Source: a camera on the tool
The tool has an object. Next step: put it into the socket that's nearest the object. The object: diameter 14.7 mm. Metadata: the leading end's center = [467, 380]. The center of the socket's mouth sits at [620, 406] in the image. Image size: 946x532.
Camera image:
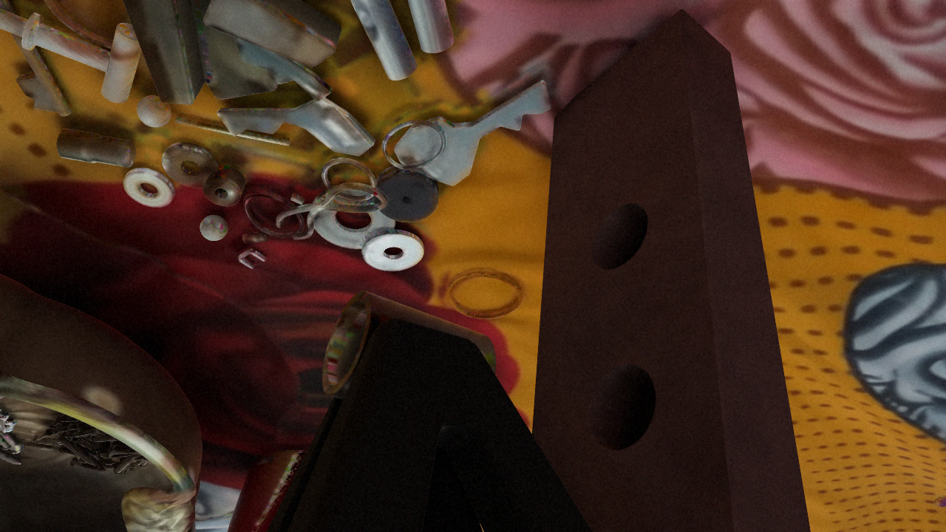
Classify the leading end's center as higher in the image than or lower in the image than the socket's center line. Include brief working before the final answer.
Leading end at [467, 380], socket at [620, 406]
Gap along the axis ≈ 34.0 mm
Pushed straight in, it lands at [623, 442]
Its miss has a component of 32.3 px toward the bottom of the picture
Scale that way ≈ 5.65 px/mm
Offset = 32.3 / 5.65 = 5.7 mm
So: Lower
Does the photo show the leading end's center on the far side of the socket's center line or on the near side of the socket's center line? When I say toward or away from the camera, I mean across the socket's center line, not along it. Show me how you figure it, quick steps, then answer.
Leading end at [467, 380], socket at [620, 406]
Gap along the axis ≈ 34.0 mm
Pushed straight in, it lands at [623, 442]
Its miss has a component of 14.7 px to the near side
Scale that way ≈ 4.12 px/mm
Offset = 14.7 / 4.12 = 3.6 mm
So: Near side
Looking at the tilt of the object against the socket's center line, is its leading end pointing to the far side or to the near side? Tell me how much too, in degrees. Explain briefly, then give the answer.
If it were straight, the object would be seen about 60° from end-on
It's seen about 60° from end-on
Its rear end leans 60 - 60 = 0°
So: 0°
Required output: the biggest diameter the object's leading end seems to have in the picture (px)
100 px
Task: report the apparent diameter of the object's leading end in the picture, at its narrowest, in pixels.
49 px
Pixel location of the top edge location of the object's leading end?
[483, 333]
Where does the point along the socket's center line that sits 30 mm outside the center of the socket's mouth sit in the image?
[490, 350]
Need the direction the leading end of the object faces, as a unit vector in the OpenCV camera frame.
[0.82, 0.35, 0.45]
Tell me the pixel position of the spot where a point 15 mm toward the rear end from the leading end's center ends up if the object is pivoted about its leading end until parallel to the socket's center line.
[380, 346]
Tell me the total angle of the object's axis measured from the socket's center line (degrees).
3°
